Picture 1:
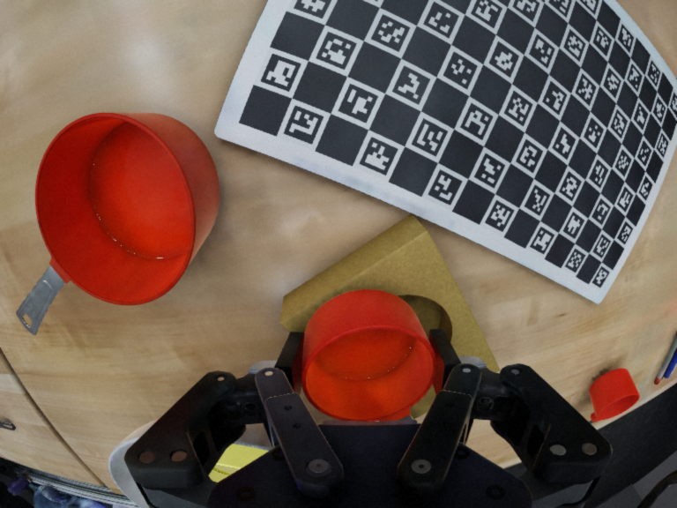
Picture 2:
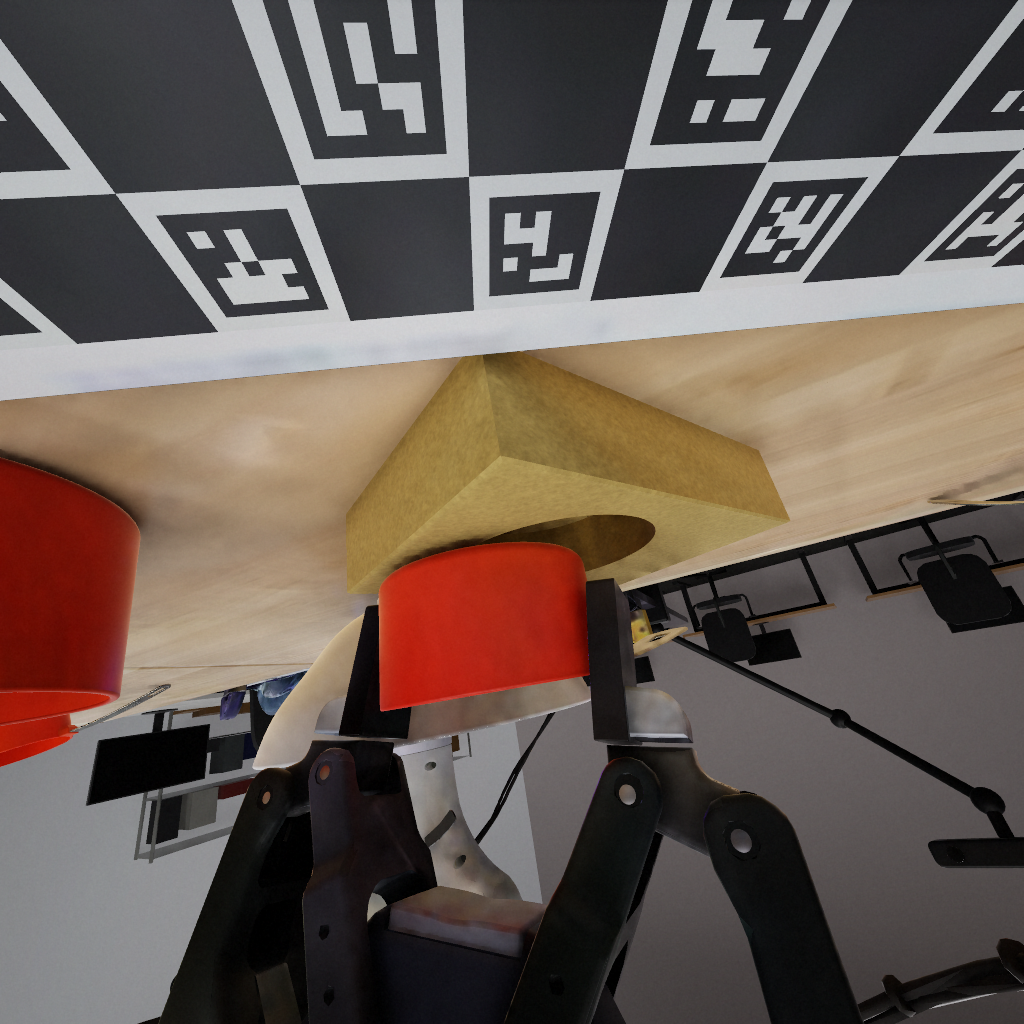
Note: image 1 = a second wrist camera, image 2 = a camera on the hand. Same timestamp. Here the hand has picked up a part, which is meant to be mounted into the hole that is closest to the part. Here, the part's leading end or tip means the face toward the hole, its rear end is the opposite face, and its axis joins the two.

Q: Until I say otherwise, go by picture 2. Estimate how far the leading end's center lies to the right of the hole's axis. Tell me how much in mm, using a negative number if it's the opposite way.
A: -22.8
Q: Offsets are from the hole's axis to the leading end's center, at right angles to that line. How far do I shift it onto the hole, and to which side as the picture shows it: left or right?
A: 22.8 mm to the right
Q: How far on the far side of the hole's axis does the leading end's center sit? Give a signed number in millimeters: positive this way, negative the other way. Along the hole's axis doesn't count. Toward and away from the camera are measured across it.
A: -1.6
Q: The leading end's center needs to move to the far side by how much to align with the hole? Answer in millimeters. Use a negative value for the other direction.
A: 1.6
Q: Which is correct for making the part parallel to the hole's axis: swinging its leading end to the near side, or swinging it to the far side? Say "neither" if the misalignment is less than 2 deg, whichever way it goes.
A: neither
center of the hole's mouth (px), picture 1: (398, 343)
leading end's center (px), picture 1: (362, 337)
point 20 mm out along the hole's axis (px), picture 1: (407, 367)
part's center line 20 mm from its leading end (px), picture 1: (367, 361)
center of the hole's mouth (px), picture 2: (553, 556)
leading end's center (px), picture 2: (482, 573)
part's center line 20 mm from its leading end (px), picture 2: (491, 640)
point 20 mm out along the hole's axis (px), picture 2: (567, 620)
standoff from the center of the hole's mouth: 2.0 mm
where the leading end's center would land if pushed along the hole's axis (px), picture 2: (481, 567)
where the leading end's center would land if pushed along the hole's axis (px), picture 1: (361, 334)
